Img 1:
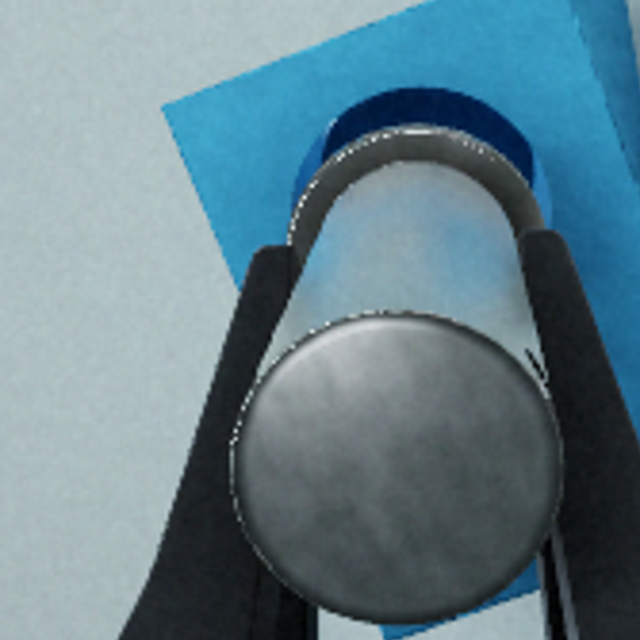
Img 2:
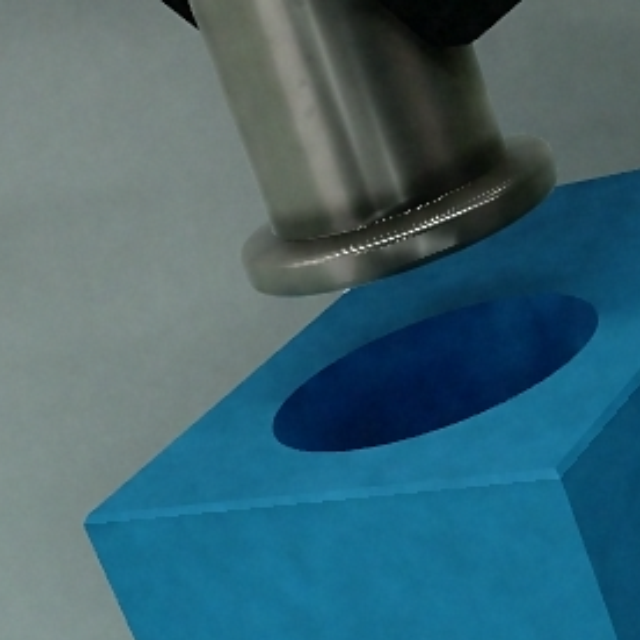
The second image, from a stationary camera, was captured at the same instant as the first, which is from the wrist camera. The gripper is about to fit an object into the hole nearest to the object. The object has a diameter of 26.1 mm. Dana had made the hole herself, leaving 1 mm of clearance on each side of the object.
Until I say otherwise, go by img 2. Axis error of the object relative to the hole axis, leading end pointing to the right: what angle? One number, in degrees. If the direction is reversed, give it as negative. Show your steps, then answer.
Leading end at (403,232)
10 mm back along its center line: (362,114)
If it were straight, that would be at (360,115)
The difference has a component of 2.2 px to the right
At about 12.84 px/mm, that's 2.2 / 12.84 = 0.2 mm
Its tail end leans asin(0.2 / 10) = 1° that way, so its leading end points to the left
Answer: -1

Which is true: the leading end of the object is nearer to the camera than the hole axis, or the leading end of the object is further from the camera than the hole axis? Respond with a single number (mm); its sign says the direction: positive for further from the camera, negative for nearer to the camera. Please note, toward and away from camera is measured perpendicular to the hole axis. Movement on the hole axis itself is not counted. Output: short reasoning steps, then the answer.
Leading end at (403,232), hole at (432,369)
Gap along the axis ≈ 11.3 mm
Pushed straight in, it lands at (449,359)
Its miss has a component of 3.7 px further from the camera
Scale that way ≈ 3.82 px/mm
Offset = 3.7 / 3.82 = 1.0 mm
Answer: 1.0

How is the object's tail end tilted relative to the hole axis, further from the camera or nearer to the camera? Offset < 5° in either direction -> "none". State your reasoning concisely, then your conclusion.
If it were straight, the object would be seen about 76° from end-on
It's seen about 77° from end-on
Its tail end leans 77 - 76 = 1° further from the camera, so its leading end points nearer to the camera
Answer: none

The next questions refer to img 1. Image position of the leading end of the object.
(417,253)

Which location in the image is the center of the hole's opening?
(421,217)

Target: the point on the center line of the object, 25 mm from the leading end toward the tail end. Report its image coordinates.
(412,312)

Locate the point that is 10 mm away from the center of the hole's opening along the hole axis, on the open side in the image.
(418,232)

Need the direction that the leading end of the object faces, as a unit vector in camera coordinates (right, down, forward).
[0.01, -0.21, 0.98]

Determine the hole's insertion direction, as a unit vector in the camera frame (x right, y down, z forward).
[0.02, -0.19, 0.98]

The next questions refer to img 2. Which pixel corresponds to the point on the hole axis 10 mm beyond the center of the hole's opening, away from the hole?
(391,258)

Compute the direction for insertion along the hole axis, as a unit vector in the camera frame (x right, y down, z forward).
[0.37, 0.87, 0.33]

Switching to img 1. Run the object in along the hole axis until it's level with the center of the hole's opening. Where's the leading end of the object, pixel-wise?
(420,235)
